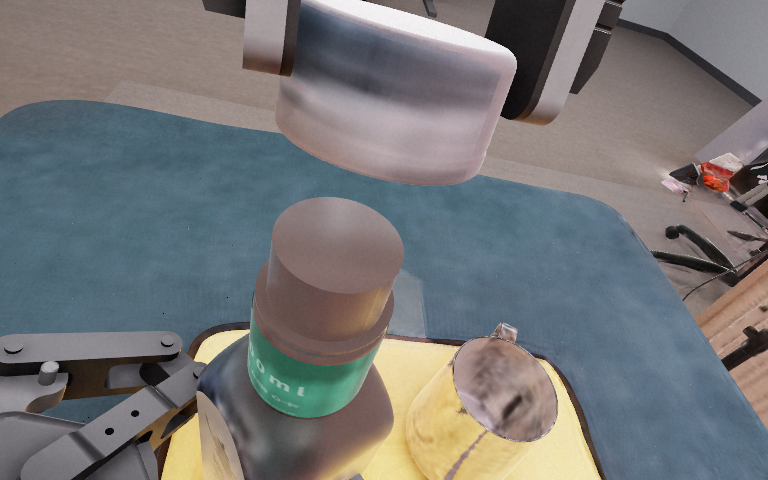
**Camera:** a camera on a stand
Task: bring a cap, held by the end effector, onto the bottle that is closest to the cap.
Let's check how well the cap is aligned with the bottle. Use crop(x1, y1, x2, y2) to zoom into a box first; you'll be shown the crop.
crop(150, 0, 560, 410)
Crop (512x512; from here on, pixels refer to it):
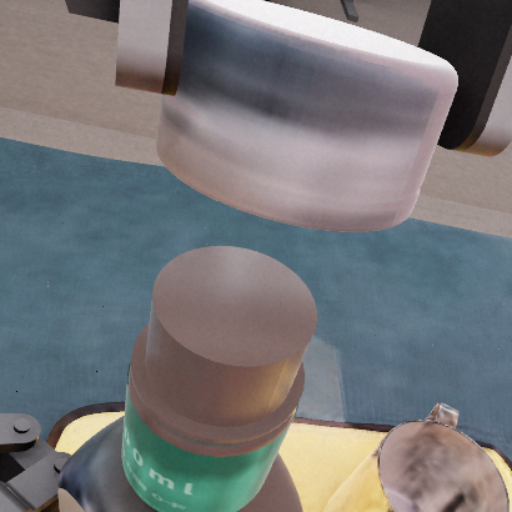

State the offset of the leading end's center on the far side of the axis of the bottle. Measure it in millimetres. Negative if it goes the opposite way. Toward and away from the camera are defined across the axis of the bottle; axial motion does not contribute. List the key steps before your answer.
Leading end at (287, 172), bottle at (237, 299)
Gap along the axis ≈ 29.9 mm
Pushed straight on, it lands at (247, 307)
Its miss has a component of 4.9 px nearer to the camera
Scale that way ≈ 3.66 px/mm
Offset = 4.9 / 3.66 = 1.3 mm
Final answer: -1.3

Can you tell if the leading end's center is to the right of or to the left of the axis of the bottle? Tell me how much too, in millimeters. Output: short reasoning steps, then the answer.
Leading end at (287, 172), bottle at (237, 299)
Gap along the axis ≈ 29.9 mm
Pushed straight on, it lands at (247, 307)
Its miss has a component of 11.3 px to the right
Scale that way ≈ 5.3 px/mm
Offset = 11.3 / 5.3 = 2.1 mm
Final answer: 2.1 mm right

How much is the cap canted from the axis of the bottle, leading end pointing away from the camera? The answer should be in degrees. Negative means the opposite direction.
-11

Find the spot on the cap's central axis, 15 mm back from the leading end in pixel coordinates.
(312, 69)

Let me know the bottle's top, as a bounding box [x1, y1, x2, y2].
[152, 245, 315, 365]

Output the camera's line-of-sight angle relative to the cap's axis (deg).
72

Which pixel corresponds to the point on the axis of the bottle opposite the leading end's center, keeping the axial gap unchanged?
(275, 163)
